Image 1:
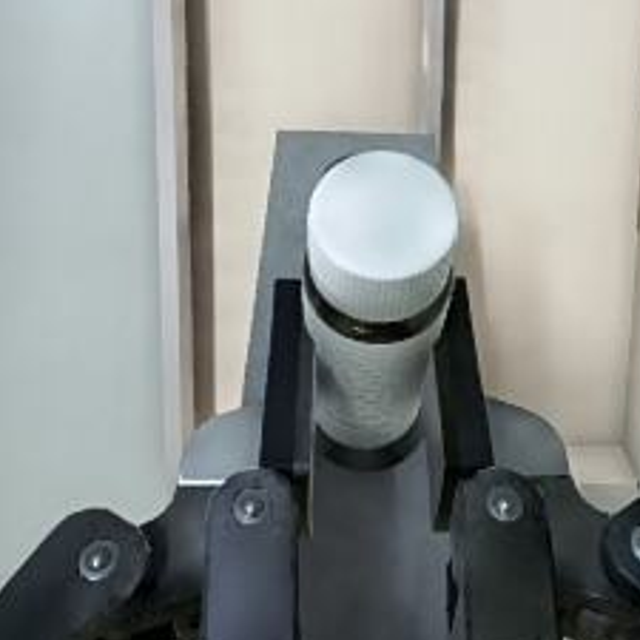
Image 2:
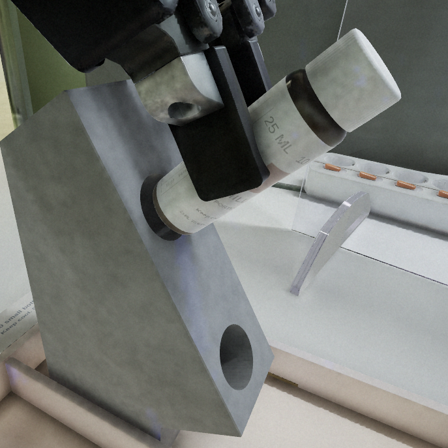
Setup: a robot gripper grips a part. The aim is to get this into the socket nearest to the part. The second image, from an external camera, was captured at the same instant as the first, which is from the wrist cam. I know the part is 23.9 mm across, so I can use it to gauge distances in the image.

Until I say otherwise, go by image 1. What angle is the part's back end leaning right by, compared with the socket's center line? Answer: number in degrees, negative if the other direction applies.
+1

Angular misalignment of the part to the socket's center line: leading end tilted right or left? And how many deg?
left, 1 deg

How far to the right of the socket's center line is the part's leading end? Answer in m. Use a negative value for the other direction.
-0.001

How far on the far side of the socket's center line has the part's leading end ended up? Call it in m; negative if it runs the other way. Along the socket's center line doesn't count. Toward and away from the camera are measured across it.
+0.002

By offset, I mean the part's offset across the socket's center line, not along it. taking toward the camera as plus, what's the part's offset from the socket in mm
-2 mm

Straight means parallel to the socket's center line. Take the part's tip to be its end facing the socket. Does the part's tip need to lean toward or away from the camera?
It needs to lean toward the camera.

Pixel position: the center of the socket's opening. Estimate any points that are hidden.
(366, 413)

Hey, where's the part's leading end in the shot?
(365, 395)

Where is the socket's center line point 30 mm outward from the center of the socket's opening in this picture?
(371, 330)

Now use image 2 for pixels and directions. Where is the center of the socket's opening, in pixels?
(164, 206)

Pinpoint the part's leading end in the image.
(175, 208)

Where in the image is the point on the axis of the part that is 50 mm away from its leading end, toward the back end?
(284, 129)

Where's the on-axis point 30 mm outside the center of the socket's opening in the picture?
(231, 182)

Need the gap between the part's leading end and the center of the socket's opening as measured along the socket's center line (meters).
0.004 m

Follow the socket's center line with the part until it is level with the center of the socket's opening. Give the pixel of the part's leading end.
(167, 211)

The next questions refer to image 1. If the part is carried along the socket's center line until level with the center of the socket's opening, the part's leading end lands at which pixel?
(364, 404)

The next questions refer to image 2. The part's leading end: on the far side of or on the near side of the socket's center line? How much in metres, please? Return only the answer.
far side, 0.001 m
